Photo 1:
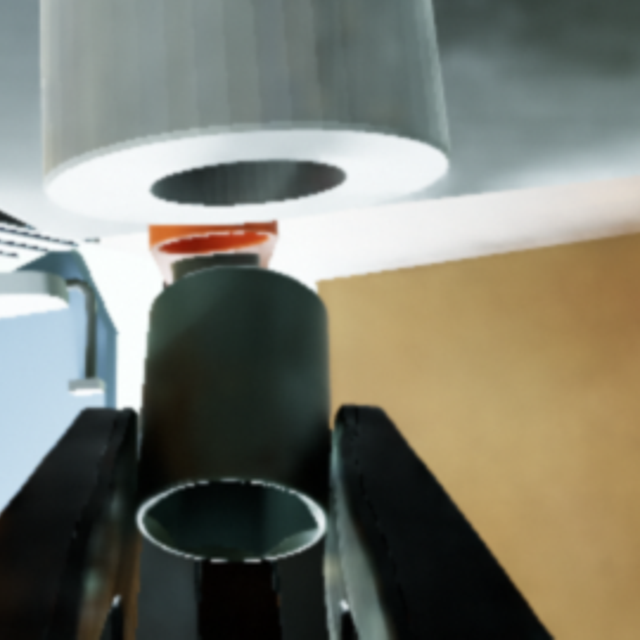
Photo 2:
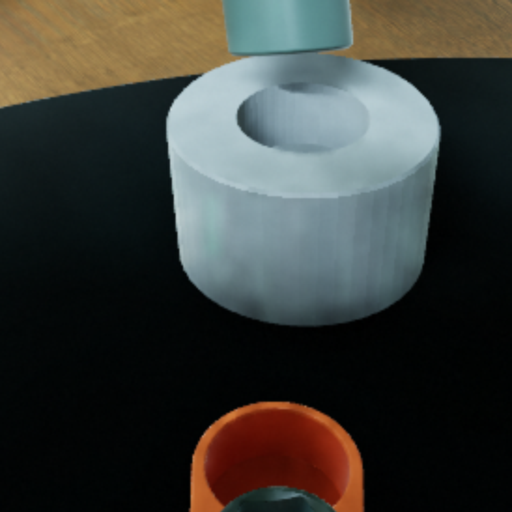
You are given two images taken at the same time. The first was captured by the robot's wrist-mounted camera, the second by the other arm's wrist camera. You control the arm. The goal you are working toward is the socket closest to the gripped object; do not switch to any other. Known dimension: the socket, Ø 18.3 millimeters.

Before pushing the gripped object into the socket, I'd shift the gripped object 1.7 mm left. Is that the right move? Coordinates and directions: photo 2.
Not yet. That move goes the wrong way. Swing the gripped object's rear end 6° right and 26° to the near side, pivoting on its leading end. Shift the gripped object 1.7 mm right. Then slide it straight in.
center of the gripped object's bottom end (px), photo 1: (238, 313)
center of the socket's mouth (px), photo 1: (248, 184)
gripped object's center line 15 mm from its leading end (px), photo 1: (234, 473)
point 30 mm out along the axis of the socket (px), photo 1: (273, 532)
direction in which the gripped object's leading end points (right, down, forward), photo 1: [0.01, -0.71, 0.70]
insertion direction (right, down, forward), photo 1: [-0.07, -0.95, 0.31]
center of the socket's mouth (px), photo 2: (303, 116)
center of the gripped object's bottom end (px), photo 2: (291, 51)
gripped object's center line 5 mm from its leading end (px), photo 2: (287, 16)
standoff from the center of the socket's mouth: 11.6 mm
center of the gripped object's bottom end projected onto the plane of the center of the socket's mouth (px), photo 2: (291, 118)
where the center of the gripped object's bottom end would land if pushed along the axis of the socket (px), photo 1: (230, 187)
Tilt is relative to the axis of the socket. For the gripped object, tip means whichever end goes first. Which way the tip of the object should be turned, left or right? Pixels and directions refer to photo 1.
It should be turned to the left.
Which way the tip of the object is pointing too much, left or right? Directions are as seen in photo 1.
It points too much to the right.
